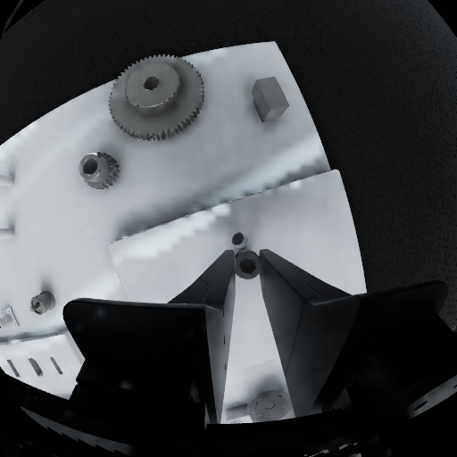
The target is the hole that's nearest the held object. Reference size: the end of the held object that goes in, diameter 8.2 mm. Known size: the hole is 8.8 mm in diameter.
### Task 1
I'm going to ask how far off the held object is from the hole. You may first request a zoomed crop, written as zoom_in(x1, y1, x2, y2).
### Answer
zoom_in(200, 210, 300, 310)
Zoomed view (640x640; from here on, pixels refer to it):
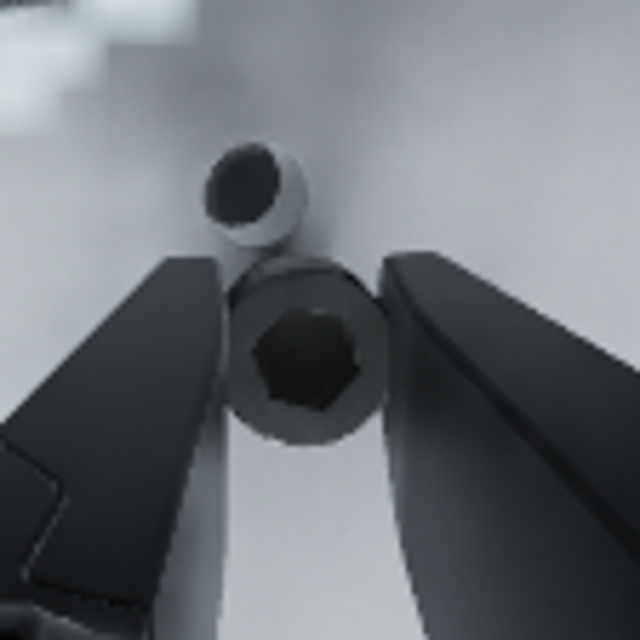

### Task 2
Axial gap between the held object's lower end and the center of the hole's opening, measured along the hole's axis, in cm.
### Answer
Can't tell exactly when looking along the axis: probably 0.00 to 1.00 cm. A side view would settle it.
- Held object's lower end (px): (279, 300)
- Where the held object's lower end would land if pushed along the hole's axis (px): (277, 299)
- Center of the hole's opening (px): (255, 194)
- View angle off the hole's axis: 10°
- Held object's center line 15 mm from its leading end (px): (292, 328)

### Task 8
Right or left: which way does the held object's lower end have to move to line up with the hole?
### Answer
Left

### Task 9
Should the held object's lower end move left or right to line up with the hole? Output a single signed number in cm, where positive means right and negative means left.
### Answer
-0.20
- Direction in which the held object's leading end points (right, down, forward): [0.00, -0.02, 1.00]

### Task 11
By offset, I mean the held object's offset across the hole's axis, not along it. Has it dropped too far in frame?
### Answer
Yes

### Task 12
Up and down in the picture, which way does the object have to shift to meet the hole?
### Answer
Up
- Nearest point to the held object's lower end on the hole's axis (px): (257, 195)

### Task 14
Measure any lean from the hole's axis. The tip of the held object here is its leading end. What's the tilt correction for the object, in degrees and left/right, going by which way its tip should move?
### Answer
5° left

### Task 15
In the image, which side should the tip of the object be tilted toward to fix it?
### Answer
Left
